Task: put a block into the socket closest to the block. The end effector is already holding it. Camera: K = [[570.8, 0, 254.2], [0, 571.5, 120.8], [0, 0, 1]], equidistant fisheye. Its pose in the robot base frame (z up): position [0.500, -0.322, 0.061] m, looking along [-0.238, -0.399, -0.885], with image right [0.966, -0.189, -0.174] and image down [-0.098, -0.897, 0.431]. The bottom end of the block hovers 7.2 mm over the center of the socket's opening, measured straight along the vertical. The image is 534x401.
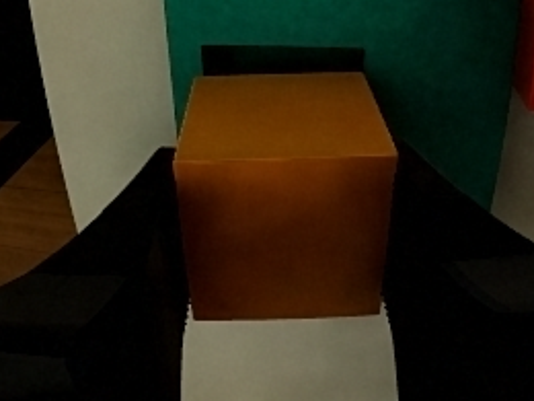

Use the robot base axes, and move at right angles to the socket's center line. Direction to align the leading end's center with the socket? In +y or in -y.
+y
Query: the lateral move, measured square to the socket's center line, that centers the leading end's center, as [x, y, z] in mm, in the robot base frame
[0.3, 3.8, 0.0]
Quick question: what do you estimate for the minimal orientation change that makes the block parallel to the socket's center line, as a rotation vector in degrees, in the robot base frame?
[-2, -9, 0]
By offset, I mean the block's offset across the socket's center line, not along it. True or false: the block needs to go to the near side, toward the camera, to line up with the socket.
True
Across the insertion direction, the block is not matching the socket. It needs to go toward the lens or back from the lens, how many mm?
Toward the lens, 3.6 mm.
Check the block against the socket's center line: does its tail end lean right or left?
Right
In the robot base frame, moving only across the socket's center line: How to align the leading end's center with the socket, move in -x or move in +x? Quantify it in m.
+x, 0.0003 m
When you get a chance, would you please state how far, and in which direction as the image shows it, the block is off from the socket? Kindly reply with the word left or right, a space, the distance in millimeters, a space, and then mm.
right 1.3 mm
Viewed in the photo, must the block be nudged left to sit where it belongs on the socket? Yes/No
Yes
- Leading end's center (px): [280, 147]
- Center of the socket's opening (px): [283, 121]
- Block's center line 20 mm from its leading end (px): [283, 191]
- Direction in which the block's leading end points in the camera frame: [0.01, -0.45, 0.90]
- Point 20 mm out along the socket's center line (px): [271, 159]
